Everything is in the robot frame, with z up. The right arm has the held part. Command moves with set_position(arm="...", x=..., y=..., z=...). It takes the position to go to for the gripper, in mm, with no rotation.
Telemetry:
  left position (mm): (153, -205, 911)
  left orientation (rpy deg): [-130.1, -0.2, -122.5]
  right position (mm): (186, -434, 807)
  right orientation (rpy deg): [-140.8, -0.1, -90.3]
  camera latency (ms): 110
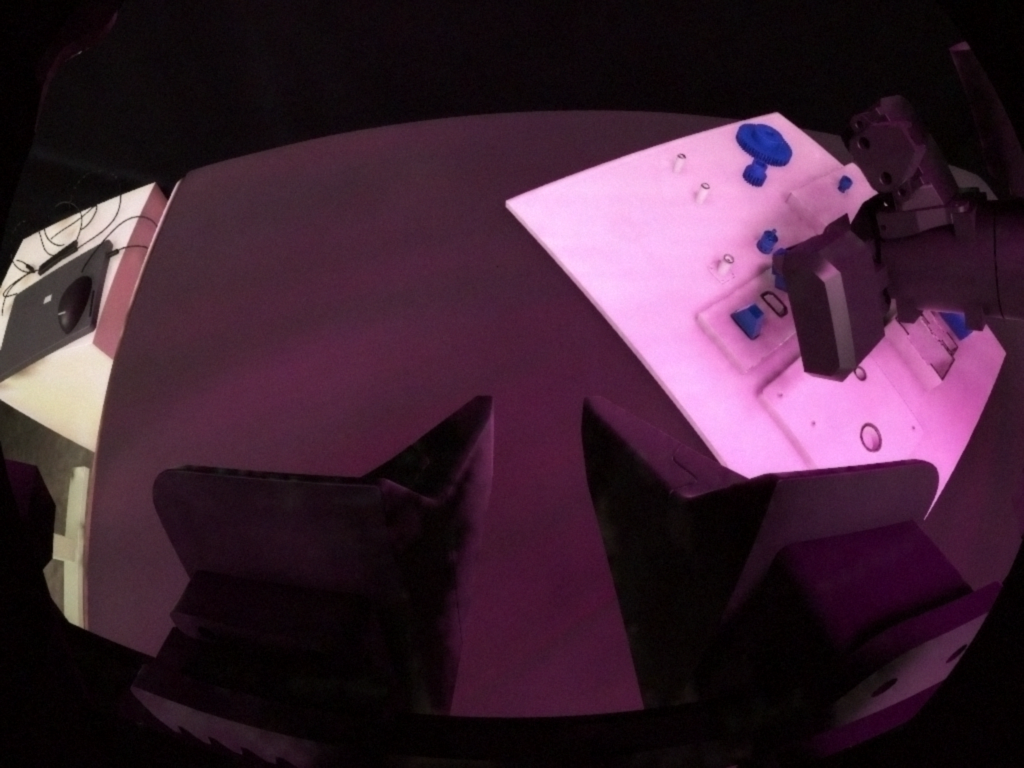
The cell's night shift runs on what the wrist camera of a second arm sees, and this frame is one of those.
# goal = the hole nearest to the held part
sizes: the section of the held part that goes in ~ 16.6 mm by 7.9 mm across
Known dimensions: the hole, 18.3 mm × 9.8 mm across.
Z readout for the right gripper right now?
807 mm
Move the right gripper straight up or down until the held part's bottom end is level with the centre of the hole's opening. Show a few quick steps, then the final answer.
Now at (186, -434, 807)
Move by (0, 0, -19)
x: 186 + 0 = 186
y: -434 + 0 = -434
z: 807 - 19 = 788
So: set_position(arm="right", x=186, y=-434, z=788)
